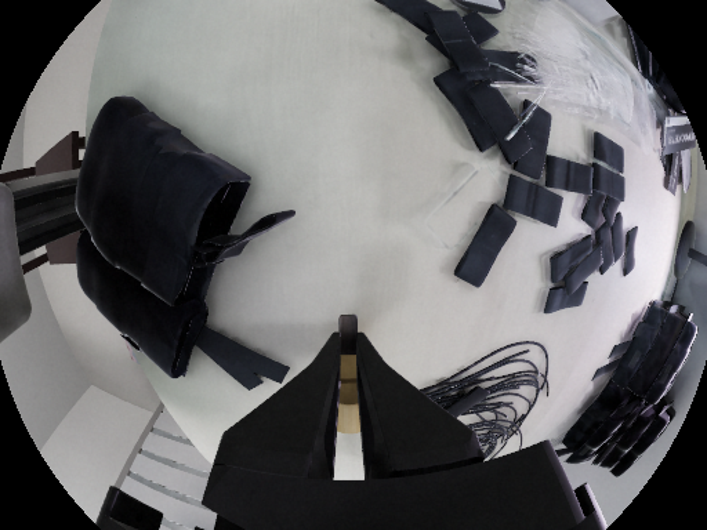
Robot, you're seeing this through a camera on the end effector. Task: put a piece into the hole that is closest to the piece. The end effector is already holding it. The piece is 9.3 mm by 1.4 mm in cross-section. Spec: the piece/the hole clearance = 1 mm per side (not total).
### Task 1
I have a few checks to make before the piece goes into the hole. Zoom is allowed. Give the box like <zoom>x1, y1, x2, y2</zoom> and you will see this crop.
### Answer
<zoom>260, 280, 400, 420</zoom>
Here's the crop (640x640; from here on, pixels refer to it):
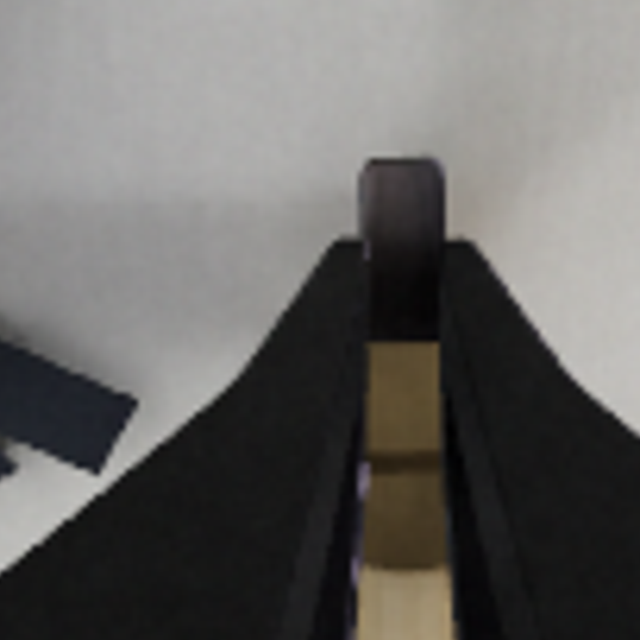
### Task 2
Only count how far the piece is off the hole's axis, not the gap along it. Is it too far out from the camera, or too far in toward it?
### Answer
Too far in toward the camera, 3.0 mm.
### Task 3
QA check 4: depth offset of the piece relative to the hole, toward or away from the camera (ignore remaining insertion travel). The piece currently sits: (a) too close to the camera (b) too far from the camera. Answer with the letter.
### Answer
a
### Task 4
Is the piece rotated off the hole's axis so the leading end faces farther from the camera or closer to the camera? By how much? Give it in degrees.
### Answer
12° closer
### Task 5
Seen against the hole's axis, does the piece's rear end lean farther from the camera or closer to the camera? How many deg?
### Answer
12° farther
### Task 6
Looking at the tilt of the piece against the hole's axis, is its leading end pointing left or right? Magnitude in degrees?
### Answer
0°
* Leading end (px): (403, 340)
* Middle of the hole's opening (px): (407, 462)
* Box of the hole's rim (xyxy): [359, 451, 456, 473]
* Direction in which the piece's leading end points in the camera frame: [0.01, 0.99, 0.14]
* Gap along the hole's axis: 22.0 mm
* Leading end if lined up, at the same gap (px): (404, 322)
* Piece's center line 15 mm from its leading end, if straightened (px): (400, 223)
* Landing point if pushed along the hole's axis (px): (407, 480)
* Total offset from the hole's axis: 3.0 mm
